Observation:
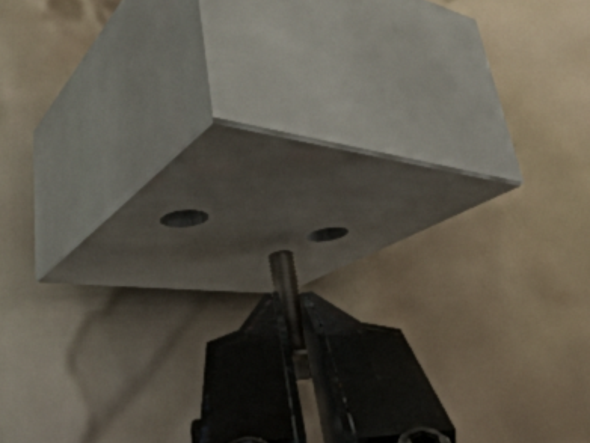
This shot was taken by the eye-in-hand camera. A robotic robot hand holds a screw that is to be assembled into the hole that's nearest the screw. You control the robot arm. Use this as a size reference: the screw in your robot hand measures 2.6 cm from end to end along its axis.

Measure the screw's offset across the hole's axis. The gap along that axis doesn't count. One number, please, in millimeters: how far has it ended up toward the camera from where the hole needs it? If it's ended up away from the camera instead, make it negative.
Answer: +3 mm
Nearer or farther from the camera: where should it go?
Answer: farther
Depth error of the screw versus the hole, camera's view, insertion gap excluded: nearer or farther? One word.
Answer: nearer
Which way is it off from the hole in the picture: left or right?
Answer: Left
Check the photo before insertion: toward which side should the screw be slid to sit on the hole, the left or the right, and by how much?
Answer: The right, 10 mm
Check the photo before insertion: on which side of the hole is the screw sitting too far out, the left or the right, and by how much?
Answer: The left, 10 mm
